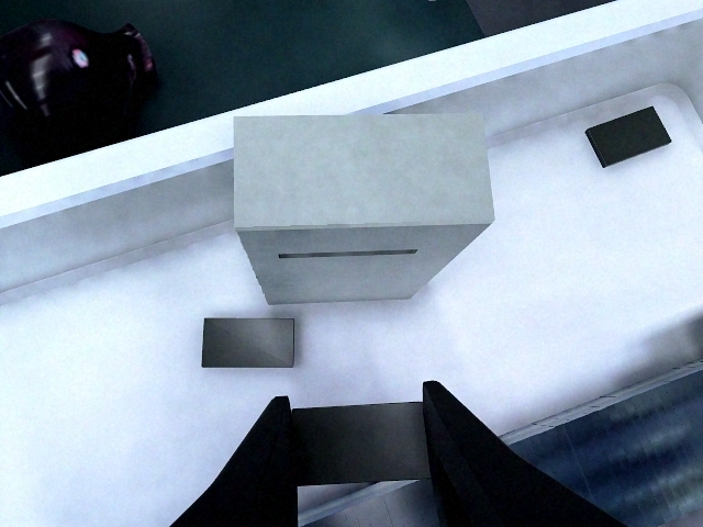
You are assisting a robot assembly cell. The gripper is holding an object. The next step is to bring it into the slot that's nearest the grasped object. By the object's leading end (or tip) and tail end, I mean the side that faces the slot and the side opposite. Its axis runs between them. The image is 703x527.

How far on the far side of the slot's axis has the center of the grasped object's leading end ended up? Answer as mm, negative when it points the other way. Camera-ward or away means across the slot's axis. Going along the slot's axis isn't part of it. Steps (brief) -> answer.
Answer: Leading end at [358, 404], slot at [348, 253]
Gap along the axis ≈ 31.1 mm
Pushed straight in, it lands at [350, 260]
Its miss has a component of 6.7 px away from the camera
Scale that way ≈ 1.08 px/mm
Offset = 6.7 / 1.08 = 6.2 mm
So: 6.2
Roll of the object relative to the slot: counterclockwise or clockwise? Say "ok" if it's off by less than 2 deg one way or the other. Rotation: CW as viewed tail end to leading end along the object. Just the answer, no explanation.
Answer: counterclockwise
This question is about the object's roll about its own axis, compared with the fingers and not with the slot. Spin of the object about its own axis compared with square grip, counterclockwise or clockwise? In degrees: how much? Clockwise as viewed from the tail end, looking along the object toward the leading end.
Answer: counterclockwise, 1 deg
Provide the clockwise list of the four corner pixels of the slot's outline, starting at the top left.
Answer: [278, 254], [418, 249], [414, 253], [279, 258]
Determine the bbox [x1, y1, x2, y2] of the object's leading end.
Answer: [291, 401, 426, 408]
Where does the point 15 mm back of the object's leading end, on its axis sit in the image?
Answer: [363, 480]
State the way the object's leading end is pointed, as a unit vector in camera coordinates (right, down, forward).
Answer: [-0.06, -0.97, 0.24]
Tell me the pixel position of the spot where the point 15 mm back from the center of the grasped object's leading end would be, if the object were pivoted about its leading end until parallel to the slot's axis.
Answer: [362, 480]
